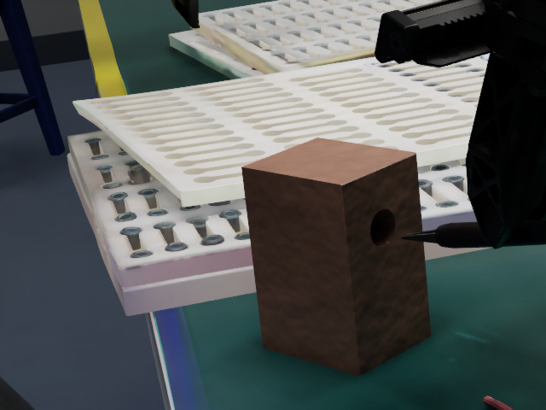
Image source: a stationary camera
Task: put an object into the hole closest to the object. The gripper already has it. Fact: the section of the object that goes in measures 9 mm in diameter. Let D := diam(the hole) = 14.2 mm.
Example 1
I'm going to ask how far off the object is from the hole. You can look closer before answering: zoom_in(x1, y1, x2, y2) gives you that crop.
zoom_in(320, 140, 480, 300)
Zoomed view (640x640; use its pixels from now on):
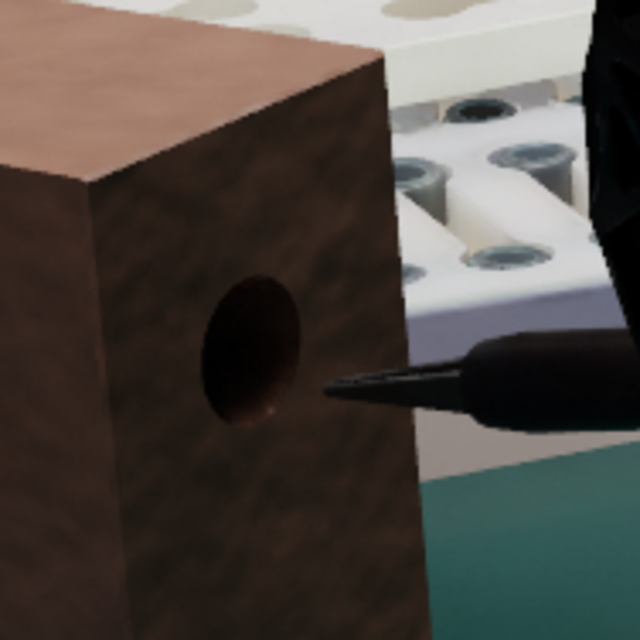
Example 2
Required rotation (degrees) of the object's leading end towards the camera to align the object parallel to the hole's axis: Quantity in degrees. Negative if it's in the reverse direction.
+13
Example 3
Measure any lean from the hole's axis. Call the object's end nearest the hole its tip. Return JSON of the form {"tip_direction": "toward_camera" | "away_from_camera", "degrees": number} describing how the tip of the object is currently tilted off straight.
{"tip_direction": "away_from_camera", "degrees": 13}
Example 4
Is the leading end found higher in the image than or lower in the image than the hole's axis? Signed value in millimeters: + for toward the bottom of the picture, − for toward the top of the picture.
+2.0
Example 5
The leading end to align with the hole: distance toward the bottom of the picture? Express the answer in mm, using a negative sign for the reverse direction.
-2.0
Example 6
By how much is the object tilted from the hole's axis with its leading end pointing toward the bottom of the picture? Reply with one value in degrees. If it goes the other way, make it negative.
+9
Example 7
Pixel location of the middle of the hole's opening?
(251, 351)
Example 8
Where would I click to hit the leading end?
(328, 388)
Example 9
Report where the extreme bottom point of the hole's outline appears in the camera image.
(236, 427)
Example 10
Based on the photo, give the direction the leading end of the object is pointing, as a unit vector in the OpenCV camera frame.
[-0.56, 0.04, 0.83]
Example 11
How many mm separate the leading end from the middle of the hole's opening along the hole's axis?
10.2 mm
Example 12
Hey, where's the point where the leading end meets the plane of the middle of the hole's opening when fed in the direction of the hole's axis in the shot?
(243, 371)
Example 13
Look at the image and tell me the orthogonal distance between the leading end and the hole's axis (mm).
2.0
